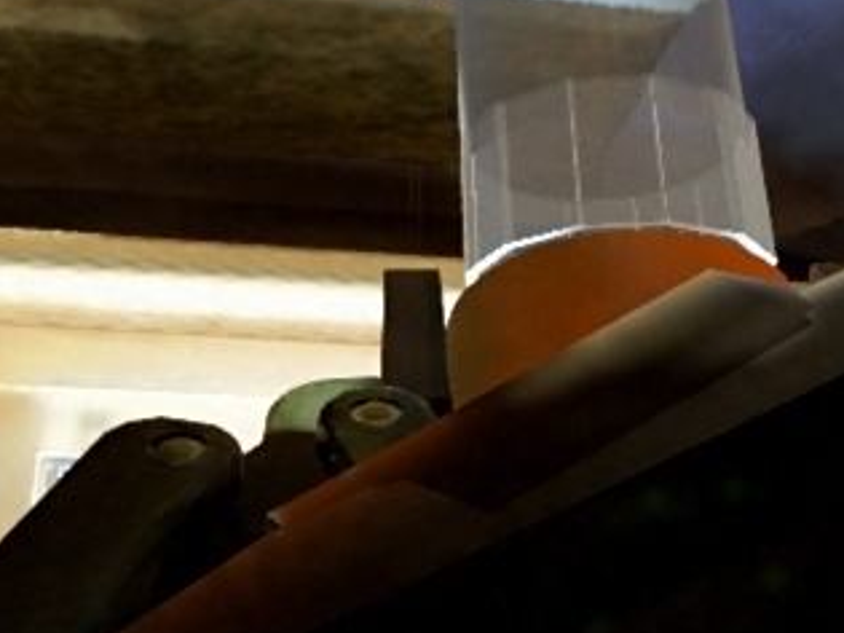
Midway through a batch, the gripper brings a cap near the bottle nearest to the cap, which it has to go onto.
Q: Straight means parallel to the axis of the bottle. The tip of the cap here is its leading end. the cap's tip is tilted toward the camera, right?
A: no
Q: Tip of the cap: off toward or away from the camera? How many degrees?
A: Away, 10°
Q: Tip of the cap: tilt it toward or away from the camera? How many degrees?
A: Toward, 10°
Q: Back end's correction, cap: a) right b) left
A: b
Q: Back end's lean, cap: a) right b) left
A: a
